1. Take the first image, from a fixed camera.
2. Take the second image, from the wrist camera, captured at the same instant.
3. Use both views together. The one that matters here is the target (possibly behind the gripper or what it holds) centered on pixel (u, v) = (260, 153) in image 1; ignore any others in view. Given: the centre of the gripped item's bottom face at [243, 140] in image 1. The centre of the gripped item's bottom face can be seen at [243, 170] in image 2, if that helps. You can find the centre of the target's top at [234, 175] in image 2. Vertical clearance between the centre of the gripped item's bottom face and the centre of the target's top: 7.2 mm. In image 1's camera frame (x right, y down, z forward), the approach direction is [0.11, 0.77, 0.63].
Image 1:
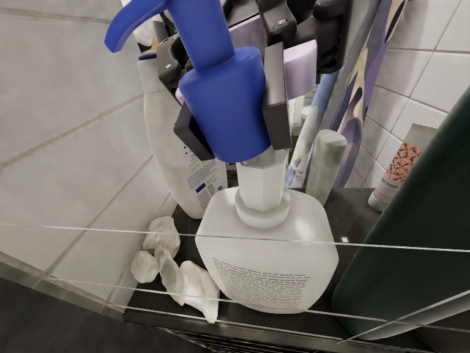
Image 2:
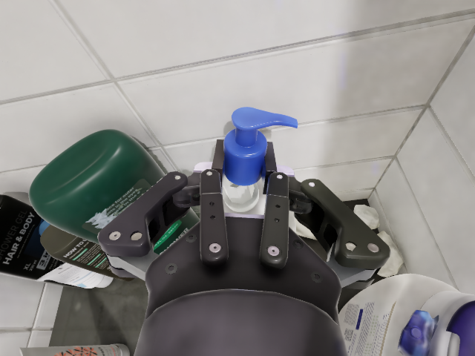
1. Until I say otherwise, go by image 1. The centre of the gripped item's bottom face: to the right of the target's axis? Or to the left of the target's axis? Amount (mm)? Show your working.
Leading end at [243, 140], target at [260, 153]
Gap along the axis ≈ 7.2 mm
Pushed straight on, it lands at [244, 153]
Its miss has a component of 16.5 px left
Scale that way ≈ 2.07 px/mm
Offset = 16.5 / 2.07 = 8.0 mm
Answer: left, 8.0 mm
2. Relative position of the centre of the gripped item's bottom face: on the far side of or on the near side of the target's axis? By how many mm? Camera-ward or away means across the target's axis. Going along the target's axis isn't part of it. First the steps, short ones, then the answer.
Image 1: leading end at [243, 140], target at [260, 153]
Image 2: leading end at [243, 170], target at [234, 175]
Let g be the gap along the axis, d the offset away from image 1's camera, and s the offset to the right in image 1
s ≈ -8.0 mm
In image 1 it looks 6.5 mm out along the axis: 0.85 g + 0.53 d + 0.03 s = 6.5
In image 2 it looks 1.6 mm out along the axis: 0.52 g - 0.84 d + 0.14 s = 1.6
Solving: g = 7.2 mm, d = 1.2 mm
Answer: far side, 1.2 mm
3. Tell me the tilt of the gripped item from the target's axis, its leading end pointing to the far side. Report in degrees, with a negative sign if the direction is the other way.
7
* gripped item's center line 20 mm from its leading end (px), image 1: [227, 97]
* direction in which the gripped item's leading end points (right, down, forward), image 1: [0.33, 0.65, 0.68]
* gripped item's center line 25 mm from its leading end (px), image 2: [245, 146]
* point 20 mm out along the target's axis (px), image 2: [229, 161]
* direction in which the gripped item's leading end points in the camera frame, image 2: [-0.03, 0.62, 0.79]
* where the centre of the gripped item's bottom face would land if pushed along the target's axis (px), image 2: [244, 174]
